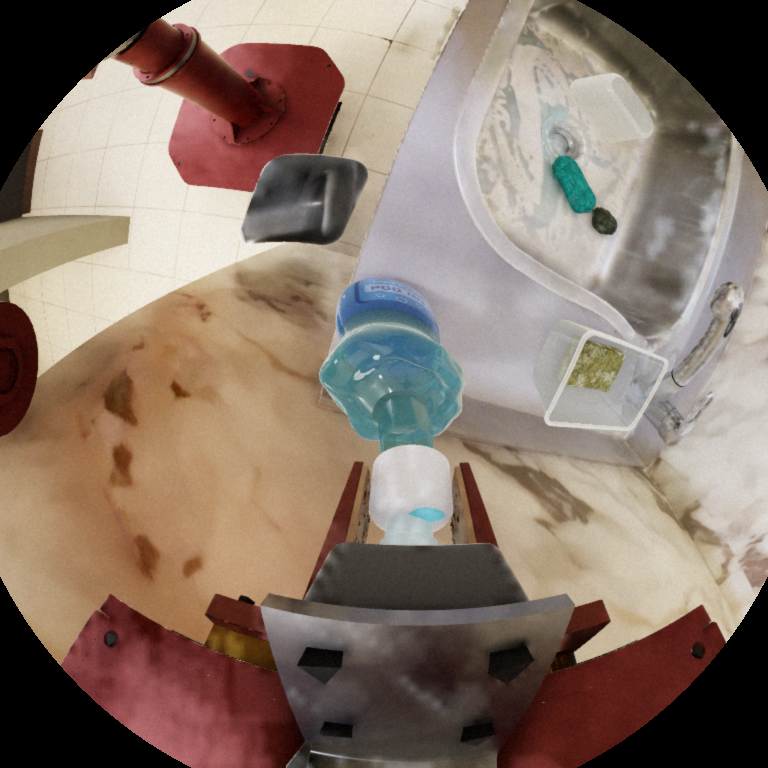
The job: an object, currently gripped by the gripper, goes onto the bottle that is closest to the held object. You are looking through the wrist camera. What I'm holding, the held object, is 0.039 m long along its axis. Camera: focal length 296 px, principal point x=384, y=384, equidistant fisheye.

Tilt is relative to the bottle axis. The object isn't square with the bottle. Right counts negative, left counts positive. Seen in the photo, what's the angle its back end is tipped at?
8°
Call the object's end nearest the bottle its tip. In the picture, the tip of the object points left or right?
right
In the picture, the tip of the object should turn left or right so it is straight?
left
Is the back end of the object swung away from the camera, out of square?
Yes
